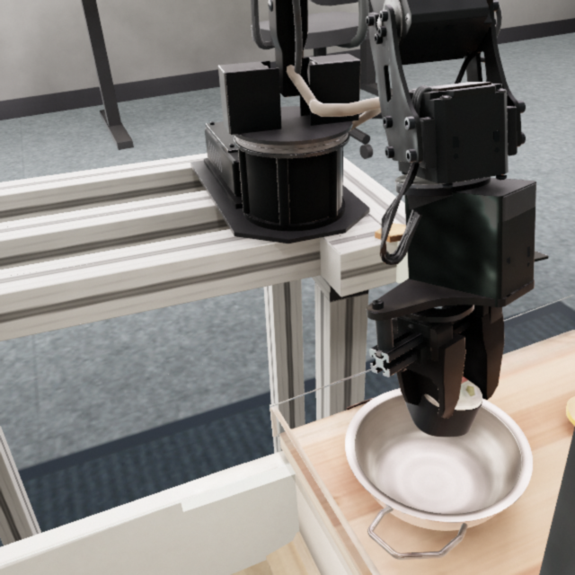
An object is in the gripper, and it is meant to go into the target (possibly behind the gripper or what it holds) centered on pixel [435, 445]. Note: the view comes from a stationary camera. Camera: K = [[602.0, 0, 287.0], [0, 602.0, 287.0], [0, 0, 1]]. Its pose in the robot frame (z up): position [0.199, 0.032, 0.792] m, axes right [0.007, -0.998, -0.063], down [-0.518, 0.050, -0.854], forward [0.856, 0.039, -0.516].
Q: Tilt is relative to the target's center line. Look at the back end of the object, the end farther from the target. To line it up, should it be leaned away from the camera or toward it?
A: Away
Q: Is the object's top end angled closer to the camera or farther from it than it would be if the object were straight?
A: It's angled closer to the camera.
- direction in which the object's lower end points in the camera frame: [-0.12, 0.80, 0.59]
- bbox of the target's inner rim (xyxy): [353, 391, 521, 512]
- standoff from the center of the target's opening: 23 mm
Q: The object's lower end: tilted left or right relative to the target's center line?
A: left
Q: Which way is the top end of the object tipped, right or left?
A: It's tipped right.
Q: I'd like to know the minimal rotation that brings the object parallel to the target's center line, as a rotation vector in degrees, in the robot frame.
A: [-11, 5, 0]
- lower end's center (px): (437,412)
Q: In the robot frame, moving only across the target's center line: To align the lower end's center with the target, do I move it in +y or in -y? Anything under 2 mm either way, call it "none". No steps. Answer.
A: none
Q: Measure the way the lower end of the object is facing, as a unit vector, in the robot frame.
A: [0.09, 0.19, -0.98]
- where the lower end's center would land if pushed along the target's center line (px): (434,445)
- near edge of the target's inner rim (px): (429,511)
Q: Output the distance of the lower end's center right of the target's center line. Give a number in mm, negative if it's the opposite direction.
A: 0
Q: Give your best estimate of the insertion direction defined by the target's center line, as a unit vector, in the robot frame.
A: [0.00, 0.00, -1.00]
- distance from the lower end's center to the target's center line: 1 mm
